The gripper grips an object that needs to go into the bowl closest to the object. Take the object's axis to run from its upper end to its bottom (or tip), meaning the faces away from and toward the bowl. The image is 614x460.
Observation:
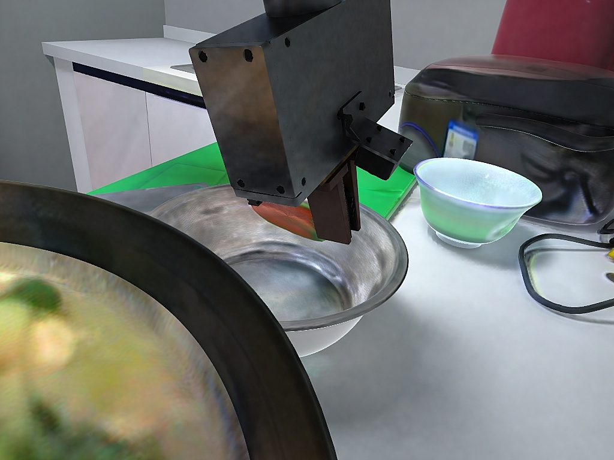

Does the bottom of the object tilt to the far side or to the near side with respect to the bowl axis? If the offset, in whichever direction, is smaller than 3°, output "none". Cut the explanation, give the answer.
none
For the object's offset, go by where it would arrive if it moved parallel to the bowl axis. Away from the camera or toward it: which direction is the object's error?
Away from the camera.
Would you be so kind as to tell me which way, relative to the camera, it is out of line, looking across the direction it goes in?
Away from the camera
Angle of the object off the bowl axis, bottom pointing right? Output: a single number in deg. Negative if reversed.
-6
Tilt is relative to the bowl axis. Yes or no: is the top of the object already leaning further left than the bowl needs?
no
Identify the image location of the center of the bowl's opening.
(271, 236)
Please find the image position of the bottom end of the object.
(288, 230)
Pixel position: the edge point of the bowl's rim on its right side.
(394, 245)
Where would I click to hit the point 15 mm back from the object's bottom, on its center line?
(291, 214)
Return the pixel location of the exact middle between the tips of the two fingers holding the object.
(339, 232)
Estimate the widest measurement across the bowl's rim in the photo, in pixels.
258 px
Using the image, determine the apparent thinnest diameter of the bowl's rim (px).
133 px
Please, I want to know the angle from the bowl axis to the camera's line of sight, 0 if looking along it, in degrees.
60°
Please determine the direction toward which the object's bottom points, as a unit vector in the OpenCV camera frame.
[-0.20, 0.85, 0.49]
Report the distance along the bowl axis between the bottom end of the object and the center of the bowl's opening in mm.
4.1 mm
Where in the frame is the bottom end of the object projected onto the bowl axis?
(272, 232)
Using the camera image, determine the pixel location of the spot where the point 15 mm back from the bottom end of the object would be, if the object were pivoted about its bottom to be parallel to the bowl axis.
(289, 214)
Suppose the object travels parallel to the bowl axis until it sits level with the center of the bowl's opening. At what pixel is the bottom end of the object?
(287, 234)
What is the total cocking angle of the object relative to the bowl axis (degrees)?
6°
